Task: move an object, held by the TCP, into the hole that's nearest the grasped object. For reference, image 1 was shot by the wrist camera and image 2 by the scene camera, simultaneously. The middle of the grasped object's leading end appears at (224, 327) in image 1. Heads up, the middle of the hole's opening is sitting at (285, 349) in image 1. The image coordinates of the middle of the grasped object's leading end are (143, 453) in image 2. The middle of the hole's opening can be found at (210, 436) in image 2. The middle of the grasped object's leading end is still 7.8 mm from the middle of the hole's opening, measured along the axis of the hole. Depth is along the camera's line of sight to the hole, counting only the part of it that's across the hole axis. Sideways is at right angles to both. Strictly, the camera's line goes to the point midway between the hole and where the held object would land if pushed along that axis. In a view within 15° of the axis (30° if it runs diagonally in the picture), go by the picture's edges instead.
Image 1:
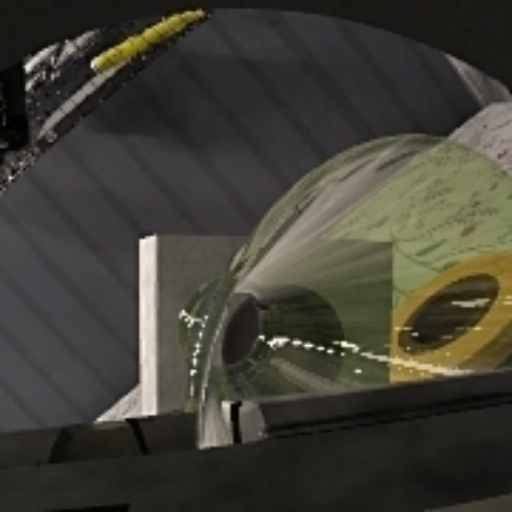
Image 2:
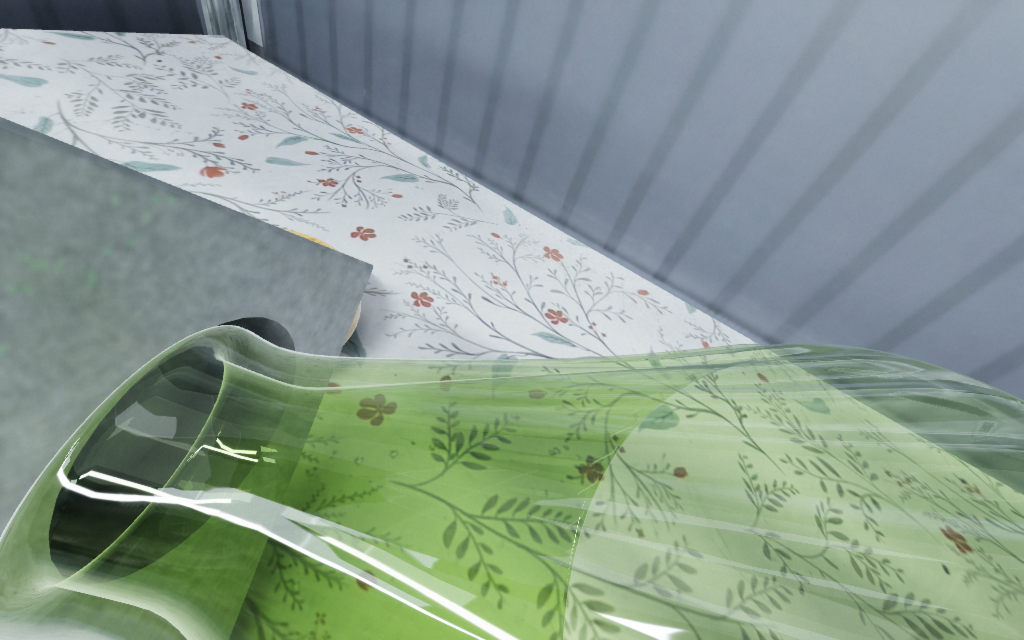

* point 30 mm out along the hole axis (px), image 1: (322, 364)
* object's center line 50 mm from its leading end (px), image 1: (328, 365)
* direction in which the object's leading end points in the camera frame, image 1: [-0.54, -0.18, 0.82]
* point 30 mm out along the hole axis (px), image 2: (386, 506)
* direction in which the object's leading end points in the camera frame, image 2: [-0.88, -0.42, -0.23]
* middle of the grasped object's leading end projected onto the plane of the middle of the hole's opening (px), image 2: (73, 425)
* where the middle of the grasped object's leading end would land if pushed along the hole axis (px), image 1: (218, 325)
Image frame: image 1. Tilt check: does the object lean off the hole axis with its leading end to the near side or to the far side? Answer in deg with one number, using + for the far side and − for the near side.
-14
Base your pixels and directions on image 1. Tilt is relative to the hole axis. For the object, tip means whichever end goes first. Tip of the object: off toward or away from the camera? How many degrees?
Toward, 14°
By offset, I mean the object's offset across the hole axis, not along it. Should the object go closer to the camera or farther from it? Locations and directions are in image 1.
Farther
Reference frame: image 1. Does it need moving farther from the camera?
Yes.
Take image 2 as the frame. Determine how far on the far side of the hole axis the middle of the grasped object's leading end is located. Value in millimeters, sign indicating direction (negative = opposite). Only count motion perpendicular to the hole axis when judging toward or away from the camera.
-22.5
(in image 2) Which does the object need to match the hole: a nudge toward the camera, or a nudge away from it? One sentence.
It needs a nudge away from the camera.
